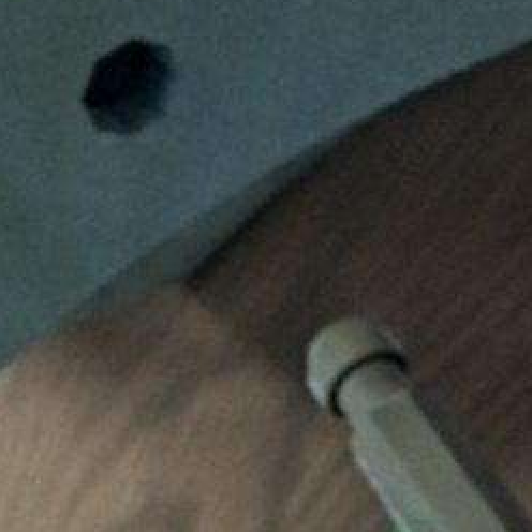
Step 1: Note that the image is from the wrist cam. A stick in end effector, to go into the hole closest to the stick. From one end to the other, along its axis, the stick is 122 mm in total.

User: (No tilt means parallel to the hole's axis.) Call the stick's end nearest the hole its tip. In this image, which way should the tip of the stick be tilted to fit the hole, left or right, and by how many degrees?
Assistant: Left, 6 degrees
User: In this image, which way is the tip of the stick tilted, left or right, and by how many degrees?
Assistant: Right, 6 degrees
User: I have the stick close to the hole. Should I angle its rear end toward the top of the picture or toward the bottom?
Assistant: Top
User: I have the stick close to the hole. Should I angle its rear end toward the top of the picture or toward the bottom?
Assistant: Top
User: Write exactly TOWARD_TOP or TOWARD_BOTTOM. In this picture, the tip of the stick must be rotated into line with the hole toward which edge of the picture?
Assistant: TOWARD_BOTTOM
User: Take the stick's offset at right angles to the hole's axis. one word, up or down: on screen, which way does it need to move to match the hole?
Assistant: up
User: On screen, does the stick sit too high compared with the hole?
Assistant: No
